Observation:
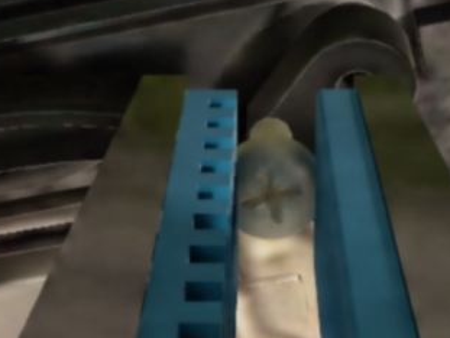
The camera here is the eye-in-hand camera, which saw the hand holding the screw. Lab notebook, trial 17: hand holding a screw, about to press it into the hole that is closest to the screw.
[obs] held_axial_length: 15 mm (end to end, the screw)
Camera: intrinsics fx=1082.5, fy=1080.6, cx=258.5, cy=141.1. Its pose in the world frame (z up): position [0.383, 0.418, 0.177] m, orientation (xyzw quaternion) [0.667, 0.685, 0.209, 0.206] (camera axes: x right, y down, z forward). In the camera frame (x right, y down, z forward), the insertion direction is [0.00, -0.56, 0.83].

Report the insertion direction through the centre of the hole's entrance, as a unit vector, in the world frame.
[0.00, 0.00, -1.00]
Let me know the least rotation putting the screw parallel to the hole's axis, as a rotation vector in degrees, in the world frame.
[-1, 16, 0]
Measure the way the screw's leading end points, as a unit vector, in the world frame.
[0.27, 0.01, -0.96]
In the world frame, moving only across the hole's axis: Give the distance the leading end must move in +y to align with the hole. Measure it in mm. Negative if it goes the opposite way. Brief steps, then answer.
Move right ≈ 8.6 mm, along [-0.12, 0.99, 0.00]
Move away from the camera ≈ 0.7 mm, along [0.99, 0.12, 0.00]
y: 8.6 × 0.99 + 0.7 × 0.12 = 8.6 mm
Answer: 8.6
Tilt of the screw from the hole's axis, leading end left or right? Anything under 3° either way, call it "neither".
neither
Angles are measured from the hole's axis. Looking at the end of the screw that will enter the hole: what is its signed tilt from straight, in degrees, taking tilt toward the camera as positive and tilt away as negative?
-16°
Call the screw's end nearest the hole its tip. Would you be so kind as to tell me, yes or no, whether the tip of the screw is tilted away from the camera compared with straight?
Yes
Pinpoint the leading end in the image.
(270, 136)
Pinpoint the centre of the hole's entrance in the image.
(357, 90)
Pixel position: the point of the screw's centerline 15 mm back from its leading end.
(271, 195)
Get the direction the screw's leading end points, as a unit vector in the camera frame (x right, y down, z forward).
[0.01, -0.32, 0.95]
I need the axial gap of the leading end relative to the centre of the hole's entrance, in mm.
7.9 mm
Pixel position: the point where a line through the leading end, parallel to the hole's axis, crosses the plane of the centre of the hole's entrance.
(270, 91)
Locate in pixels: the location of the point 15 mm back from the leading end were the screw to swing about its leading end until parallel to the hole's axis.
(271, 239)
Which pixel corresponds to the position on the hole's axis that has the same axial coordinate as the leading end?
(364, 135)
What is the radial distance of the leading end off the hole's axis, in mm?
8.6 mm
